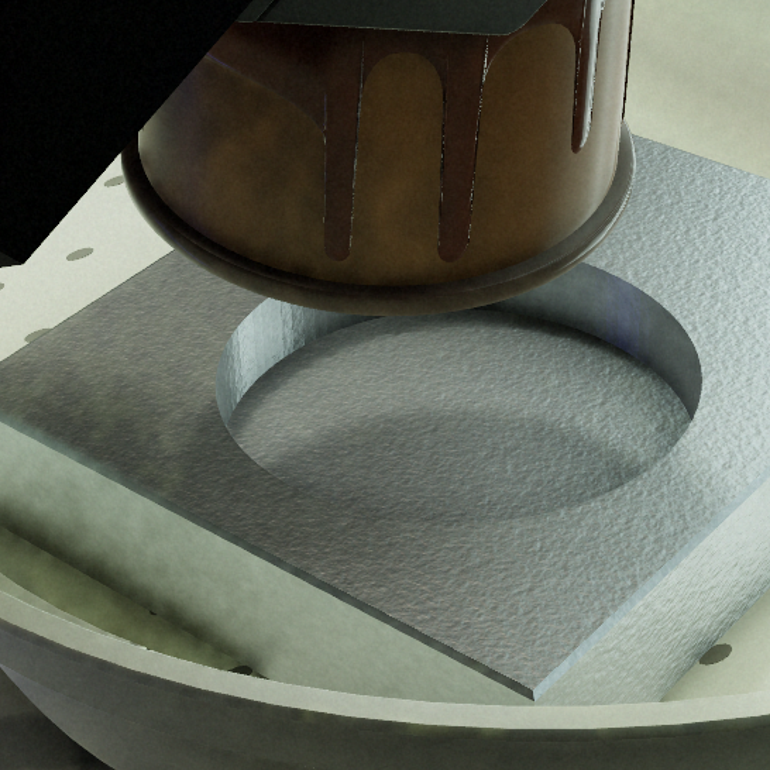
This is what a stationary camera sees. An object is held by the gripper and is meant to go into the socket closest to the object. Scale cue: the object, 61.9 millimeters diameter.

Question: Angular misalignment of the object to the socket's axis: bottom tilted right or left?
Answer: Left

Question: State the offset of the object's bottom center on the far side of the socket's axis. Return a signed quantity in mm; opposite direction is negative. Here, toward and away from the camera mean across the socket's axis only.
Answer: -3.4

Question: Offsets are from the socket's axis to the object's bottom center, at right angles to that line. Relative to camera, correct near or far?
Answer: Far

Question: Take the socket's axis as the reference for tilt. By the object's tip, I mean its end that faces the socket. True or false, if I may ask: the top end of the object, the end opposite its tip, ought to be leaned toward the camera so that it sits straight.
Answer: False

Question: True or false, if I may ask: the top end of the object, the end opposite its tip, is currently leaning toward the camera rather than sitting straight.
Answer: True

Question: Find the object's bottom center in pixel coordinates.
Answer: (375, 160)

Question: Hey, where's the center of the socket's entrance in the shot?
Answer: (455, 371)

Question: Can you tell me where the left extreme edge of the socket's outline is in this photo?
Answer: (215, 377)

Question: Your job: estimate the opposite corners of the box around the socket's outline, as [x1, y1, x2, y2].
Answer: [216, 242, 702, 522]

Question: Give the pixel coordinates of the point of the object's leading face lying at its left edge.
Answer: (121, 151)

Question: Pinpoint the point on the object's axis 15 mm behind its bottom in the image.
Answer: (382, 55)

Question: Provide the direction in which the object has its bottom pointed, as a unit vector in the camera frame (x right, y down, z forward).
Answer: [0.00, 0.74, 0.67]

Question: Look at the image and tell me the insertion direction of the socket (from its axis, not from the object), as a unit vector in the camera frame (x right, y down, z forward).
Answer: [0.08, 0.80, 0.59]

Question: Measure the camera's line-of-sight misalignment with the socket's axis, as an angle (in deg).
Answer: 54.3°

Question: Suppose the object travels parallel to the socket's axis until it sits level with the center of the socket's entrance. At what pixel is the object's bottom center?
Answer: (383, 388)

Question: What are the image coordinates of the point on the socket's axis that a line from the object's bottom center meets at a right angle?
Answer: (453, 143)

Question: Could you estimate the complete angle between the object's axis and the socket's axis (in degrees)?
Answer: 7.1°
